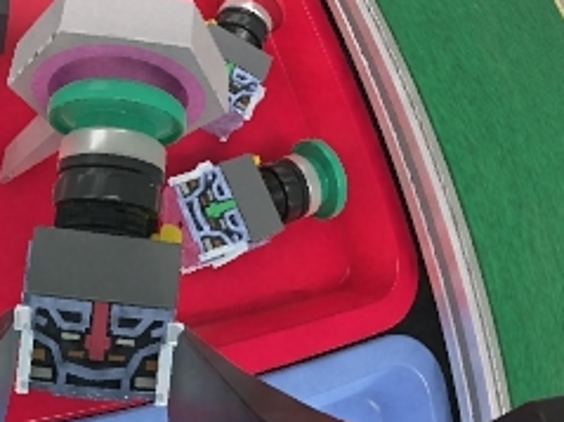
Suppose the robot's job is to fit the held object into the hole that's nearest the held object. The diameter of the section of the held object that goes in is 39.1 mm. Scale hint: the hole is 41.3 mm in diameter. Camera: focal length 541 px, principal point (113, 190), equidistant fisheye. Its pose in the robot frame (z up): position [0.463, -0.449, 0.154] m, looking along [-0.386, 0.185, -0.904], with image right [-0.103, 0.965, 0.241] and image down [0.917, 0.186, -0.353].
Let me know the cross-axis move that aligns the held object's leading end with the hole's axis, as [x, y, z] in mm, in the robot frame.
[0.0, 0.2, -3.3]

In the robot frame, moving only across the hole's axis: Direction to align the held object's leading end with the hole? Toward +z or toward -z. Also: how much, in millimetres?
3.3 mm -z

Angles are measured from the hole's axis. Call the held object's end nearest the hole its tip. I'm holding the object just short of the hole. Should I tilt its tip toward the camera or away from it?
Away from the camera.

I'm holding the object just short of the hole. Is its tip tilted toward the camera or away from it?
Toward the camera.

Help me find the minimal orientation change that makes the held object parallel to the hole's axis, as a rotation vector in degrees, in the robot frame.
[0, -8, -2]

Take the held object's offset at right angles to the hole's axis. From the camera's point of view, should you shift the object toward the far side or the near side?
The far side

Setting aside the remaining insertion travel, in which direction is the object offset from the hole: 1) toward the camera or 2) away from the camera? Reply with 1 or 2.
1

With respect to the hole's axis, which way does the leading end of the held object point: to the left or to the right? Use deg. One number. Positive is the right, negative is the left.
-1

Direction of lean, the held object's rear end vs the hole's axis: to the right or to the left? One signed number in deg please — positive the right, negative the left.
1
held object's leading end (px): (118, 101)
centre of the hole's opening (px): (117, 98)
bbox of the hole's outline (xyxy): [47, 55, 188, 133]
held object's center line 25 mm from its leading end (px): (109, 185)
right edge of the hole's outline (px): (187, 107)
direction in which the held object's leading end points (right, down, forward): [0.10, -0.96, 0.25]
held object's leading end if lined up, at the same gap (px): (116, 107)
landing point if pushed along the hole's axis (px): (119, 92)
